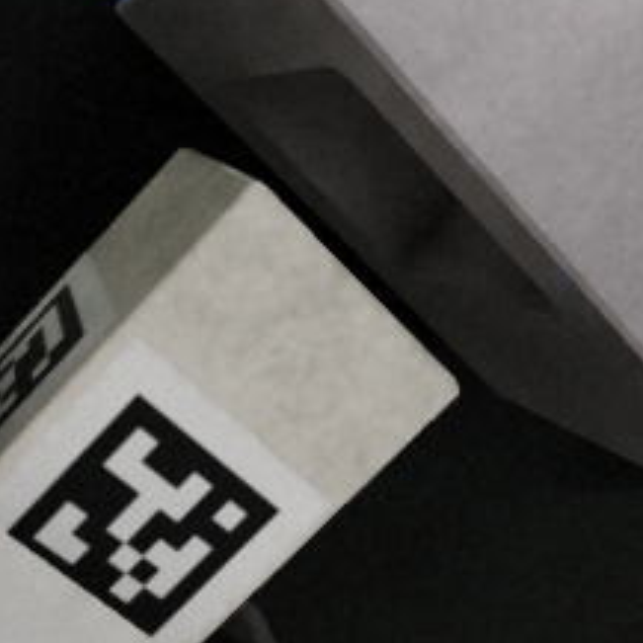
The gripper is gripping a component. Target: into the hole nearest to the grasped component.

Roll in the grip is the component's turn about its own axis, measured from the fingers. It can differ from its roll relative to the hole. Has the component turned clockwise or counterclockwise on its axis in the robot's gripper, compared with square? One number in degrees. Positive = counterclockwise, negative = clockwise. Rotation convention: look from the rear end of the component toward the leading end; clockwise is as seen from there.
-1
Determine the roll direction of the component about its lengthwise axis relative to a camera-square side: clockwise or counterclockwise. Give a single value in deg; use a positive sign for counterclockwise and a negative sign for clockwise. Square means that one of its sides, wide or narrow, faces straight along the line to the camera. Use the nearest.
-24
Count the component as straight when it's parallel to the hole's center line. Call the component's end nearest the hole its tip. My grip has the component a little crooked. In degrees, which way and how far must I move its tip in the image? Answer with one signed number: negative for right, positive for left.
3°
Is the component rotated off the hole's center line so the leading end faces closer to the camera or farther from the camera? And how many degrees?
closer, 4 degrees
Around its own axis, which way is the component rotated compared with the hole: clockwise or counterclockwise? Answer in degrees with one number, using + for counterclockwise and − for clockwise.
-1
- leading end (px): [311, 254]
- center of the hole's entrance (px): [372, 189]
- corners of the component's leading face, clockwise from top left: [183, 142], [258, 177], [467, 391], [345, 304]
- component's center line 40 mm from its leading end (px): [61, 515]
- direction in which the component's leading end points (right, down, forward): [0.68, -0.72, -0.16]
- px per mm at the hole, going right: 9.6
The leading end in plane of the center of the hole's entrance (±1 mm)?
no
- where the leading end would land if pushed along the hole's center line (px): [369, 188]
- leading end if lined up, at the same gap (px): [313, 255]
